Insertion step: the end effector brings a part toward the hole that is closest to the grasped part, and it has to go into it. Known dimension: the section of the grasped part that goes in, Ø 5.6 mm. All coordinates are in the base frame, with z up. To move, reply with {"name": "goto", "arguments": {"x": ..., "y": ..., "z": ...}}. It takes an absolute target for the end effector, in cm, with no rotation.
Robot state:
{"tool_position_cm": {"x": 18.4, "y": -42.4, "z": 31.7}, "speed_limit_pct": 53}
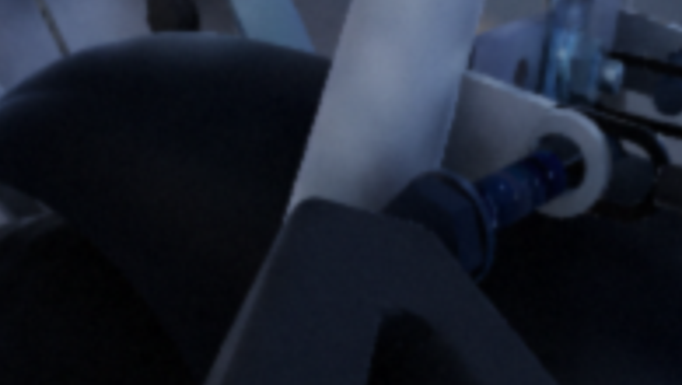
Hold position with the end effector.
{"name": "goto", "arguments": {"x": 18.4, "y": -42.4, "z": 31.7}}
